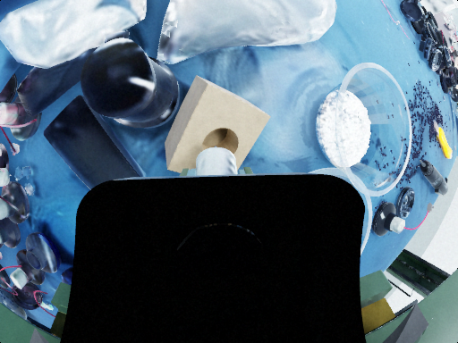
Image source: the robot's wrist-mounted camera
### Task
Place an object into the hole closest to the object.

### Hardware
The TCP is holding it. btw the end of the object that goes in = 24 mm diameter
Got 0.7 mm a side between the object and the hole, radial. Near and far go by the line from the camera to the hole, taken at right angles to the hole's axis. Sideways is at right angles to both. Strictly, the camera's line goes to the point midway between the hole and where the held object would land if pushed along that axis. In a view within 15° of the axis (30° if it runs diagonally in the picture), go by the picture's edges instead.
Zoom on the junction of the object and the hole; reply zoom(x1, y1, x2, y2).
zoom(150, 90, 250, 190)
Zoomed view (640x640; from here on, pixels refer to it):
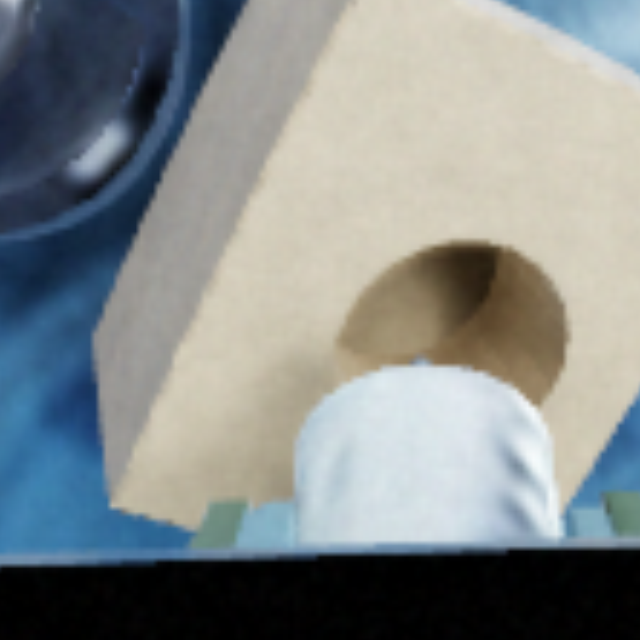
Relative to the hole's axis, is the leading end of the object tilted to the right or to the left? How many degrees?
Right, 18°
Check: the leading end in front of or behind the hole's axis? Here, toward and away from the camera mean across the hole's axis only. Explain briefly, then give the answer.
Leading end at (420, 364), hole at (454, 353)
Gap along the axis ≈ 1.5 mm
Pushed straight in, it lands at (416, 357)
Its miss has a component of 15.1 px toward the viewer
Scale that way ≈ 8.19 px/mm
Offset = 15.1 / 8.19 = 1.8 mm
Answer: In front
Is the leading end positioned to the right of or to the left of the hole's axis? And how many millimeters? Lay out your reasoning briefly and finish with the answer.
Leading end at (420, 364), hole at (454, 353)
Gap along the axis ≈ 1.5 mm
Pushed straight in, it lands at (416, 357)
Its miss has a component of 34.8 px to the left
Scale that way ≈ 9.71 px/mm
Offset = 34.8 / 9.71 = 3.6 mm
Answer: Left, 3.6 mm
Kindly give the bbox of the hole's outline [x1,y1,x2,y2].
[333, 241, 569, 457]
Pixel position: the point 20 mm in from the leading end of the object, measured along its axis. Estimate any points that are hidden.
(425, 507)
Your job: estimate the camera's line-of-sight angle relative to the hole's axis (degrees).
32°
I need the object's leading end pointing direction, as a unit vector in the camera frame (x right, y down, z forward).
[-0.07, -0.74, 0.67]
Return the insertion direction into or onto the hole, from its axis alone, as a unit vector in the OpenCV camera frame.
[-0.31, -0.56, 0.77]
